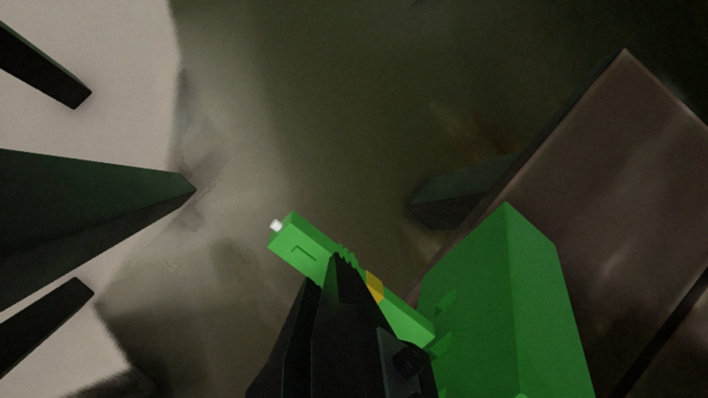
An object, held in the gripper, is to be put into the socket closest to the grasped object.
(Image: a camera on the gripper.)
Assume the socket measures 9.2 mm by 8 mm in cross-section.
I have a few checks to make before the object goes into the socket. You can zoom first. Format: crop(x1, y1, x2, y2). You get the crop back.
crop(350, 260, 470, 380)
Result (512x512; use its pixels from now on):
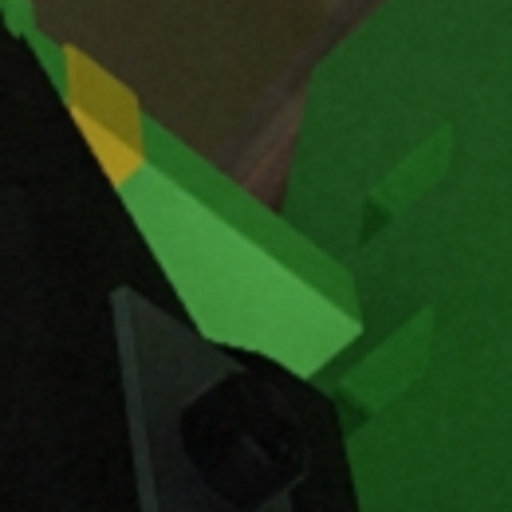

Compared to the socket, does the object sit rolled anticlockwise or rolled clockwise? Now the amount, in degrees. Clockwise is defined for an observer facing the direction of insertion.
anticlockwise, 5 degrees

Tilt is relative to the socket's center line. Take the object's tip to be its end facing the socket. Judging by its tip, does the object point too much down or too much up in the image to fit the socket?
up

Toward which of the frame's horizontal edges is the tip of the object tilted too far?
Toward the top edge

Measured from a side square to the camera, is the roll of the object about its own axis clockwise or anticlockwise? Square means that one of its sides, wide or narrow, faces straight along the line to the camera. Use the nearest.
clockwise

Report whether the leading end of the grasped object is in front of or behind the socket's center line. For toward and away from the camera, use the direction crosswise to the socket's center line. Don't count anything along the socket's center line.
behind

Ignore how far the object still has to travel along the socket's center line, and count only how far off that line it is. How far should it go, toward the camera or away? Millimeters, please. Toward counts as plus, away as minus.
+2 mm

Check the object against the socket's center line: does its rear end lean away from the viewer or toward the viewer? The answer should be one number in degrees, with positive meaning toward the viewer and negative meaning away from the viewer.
13

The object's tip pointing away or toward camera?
away

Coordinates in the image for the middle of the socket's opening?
(380,376)

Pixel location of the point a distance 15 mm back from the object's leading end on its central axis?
(146,204)

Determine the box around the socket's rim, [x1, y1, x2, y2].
[323, 298, 435, 457]

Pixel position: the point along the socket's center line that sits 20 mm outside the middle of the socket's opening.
(138,167)

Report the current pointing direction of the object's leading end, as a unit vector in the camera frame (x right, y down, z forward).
[0.74, 0.60, 0.30]

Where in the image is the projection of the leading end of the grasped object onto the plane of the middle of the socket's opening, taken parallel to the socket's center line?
(366,375)

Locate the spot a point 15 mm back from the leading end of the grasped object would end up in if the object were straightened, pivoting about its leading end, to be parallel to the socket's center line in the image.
(141,180)
